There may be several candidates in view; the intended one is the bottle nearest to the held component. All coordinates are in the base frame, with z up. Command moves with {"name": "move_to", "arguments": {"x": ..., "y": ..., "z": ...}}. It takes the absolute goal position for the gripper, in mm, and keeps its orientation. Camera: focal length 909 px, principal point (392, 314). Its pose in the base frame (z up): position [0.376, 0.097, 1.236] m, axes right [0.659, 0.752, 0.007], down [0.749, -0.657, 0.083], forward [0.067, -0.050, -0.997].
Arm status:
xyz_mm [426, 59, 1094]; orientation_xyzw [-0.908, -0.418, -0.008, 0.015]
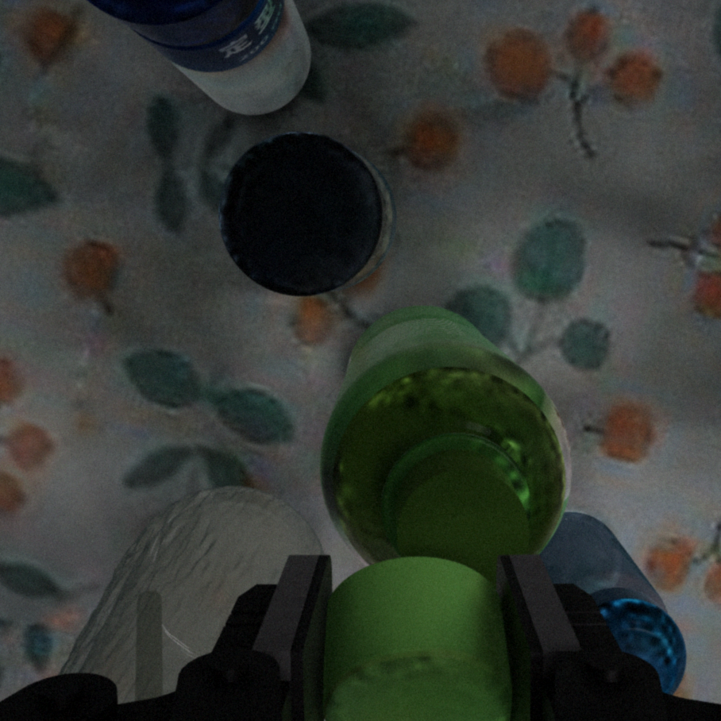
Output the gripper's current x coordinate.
426 mm
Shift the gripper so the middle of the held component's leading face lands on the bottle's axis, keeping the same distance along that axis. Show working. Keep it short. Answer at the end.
Now at [426, 59, 1094]
Move by [4, 11, 0]
x: 426 + 4 = 430
y: 59 + 11 = 70
z: 1094 + 0 = 1094
Answer: {"name": "move_to", "arguments": {"x": 430, "y": 70, "z": 1094}}
